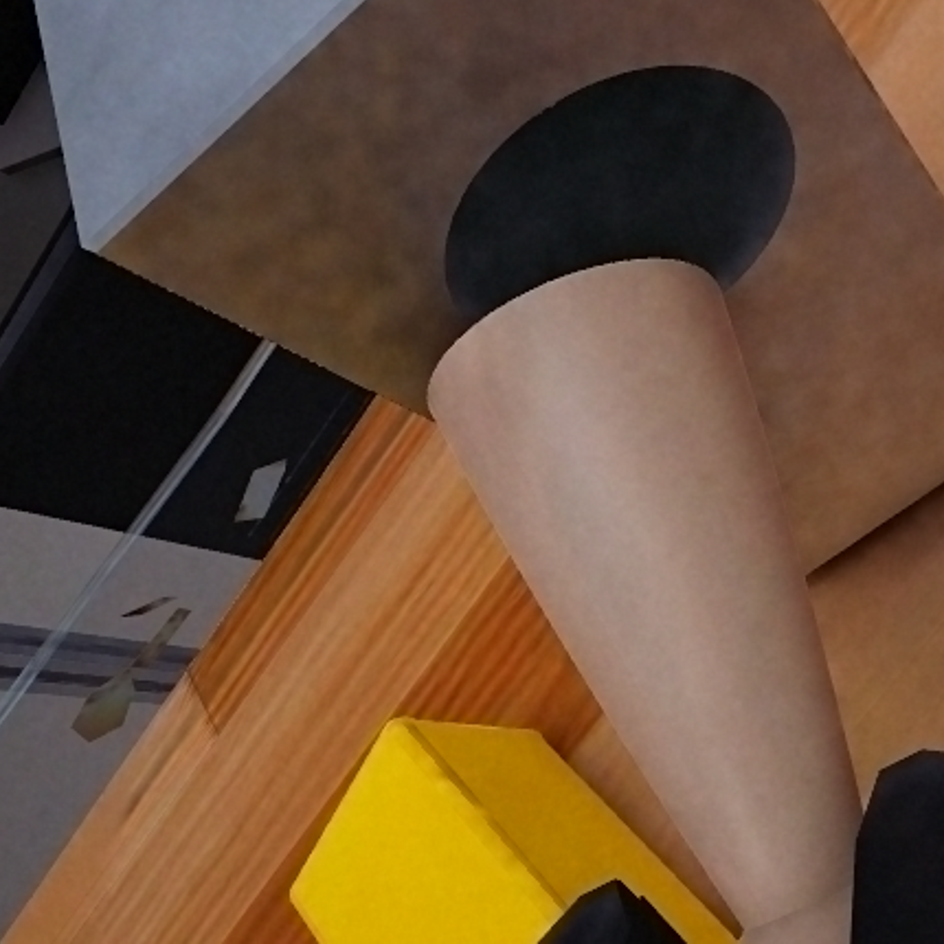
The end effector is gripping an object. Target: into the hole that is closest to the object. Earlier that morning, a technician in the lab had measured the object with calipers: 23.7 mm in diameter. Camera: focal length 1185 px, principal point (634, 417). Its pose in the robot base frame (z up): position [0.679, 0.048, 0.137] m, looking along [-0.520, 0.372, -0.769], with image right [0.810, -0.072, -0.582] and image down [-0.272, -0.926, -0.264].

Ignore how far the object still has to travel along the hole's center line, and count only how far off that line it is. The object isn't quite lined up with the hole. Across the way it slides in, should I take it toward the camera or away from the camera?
toward
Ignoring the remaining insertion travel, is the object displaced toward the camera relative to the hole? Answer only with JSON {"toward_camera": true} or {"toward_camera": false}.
{"toward_camera": false}
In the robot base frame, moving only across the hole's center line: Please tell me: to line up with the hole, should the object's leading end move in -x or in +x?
+x
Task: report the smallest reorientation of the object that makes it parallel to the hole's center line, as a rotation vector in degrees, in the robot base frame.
[-8, -3, 7]
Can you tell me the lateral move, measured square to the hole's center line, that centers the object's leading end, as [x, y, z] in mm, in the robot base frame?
[8.4, 3.6, 2.2]
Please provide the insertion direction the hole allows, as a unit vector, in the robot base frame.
[-0.39, 0.92, 0.00]
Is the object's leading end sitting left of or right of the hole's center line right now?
Left
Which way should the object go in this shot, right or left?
It should go right.
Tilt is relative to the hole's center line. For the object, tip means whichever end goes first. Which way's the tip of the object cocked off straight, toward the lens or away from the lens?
Toward
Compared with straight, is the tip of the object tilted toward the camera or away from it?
The tip is tilted 11° toward the camera.
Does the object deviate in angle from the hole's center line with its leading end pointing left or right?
Right
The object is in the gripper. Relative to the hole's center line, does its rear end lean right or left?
Left
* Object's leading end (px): (577, 353)
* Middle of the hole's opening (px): (626, 227)
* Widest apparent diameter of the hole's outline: 380 px
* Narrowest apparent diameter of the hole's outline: 253 px
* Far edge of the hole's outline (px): (673, 328)
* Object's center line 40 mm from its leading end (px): (800, 877)
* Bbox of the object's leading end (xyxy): [426, 257, 720, 434]
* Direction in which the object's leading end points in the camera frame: [-0.37, -0.85, 0.38]
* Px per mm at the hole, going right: 13.6
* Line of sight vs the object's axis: 64 deg
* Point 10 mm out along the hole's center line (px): (681, 322)
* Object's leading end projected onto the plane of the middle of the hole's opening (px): (559, 317)
